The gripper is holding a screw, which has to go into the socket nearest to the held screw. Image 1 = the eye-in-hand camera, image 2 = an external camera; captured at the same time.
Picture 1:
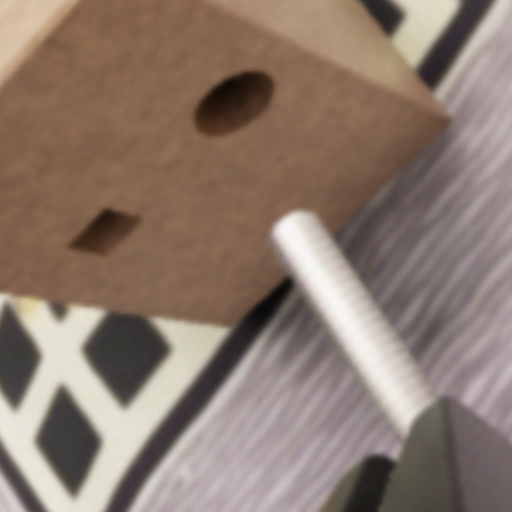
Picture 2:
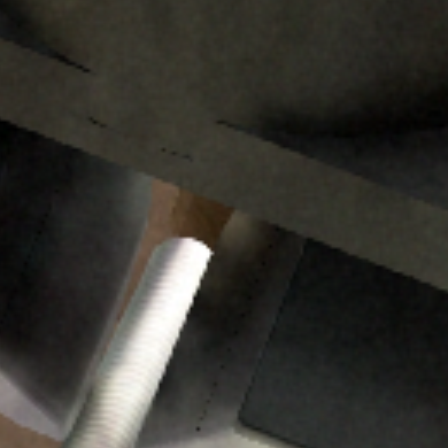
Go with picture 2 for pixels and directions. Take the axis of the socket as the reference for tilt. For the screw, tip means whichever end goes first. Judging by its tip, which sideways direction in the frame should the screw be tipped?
Left

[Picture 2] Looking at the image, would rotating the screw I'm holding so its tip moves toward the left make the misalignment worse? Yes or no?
No

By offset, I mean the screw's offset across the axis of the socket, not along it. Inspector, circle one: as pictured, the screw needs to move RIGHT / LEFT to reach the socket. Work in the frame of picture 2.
Right

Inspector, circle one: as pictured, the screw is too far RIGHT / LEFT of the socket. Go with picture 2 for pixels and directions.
Left

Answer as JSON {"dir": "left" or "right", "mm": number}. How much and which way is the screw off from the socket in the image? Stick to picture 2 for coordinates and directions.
{"dir": "left", "mm": 1.9}

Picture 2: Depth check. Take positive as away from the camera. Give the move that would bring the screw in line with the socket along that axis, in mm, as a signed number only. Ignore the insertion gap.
+0.9

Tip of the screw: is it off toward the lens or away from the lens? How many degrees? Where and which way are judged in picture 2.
Toward the lens, 4.3°
